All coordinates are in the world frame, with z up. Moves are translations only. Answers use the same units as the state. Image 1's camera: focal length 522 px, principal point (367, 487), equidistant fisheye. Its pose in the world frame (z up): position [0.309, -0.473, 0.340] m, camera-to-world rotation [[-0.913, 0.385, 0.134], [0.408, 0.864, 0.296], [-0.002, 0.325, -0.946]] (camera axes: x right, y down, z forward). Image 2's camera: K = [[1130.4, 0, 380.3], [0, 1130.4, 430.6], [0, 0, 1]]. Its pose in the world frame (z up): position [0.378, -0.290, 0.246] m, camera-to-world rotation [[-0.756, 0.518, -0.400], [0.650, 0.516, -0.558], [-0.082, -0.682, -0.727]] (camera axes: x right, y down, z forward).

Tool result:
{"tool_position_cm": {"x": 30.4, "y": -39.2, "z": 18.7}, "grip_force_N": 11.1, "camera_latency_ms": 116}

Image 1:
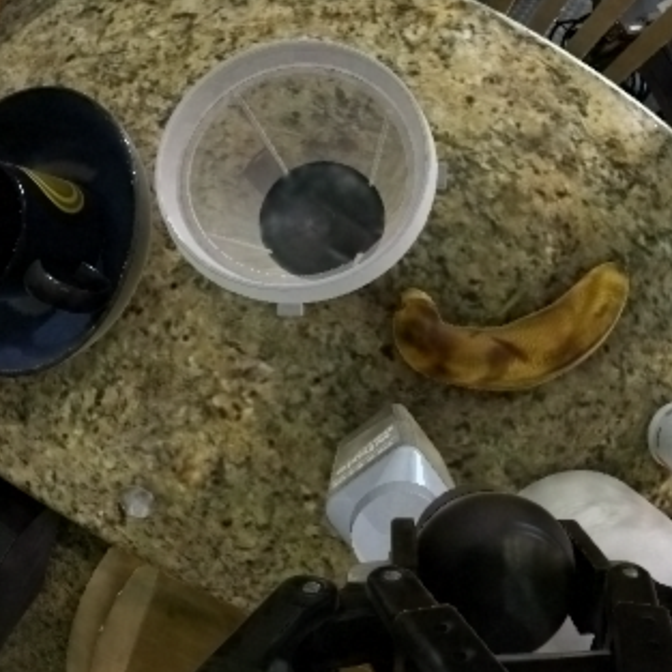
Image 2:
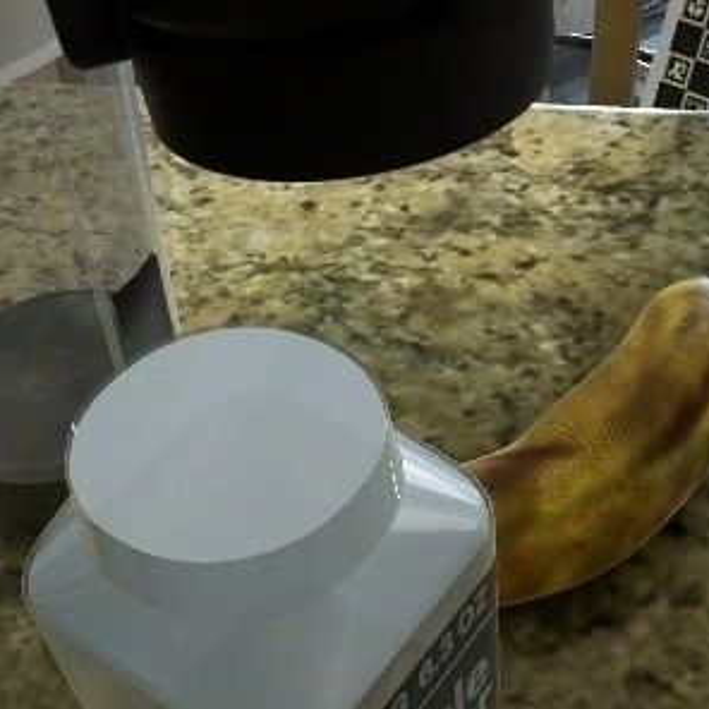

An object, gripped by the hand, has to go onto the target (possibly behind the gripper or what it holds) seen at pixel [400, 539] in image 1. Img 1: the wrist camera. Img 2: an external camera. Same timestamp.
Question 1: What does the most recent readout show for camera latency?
116 ms
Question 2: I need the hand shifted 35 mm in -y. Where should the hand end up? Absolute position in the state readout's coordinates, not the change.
{"x": 30.4, "y": -42.7, "z": 18.7}
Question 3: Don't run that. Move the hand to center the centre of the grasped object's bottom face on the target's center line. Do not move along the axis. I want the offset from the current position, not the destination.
{"x": 2.8, "y": 0.2, "z": 0.0}
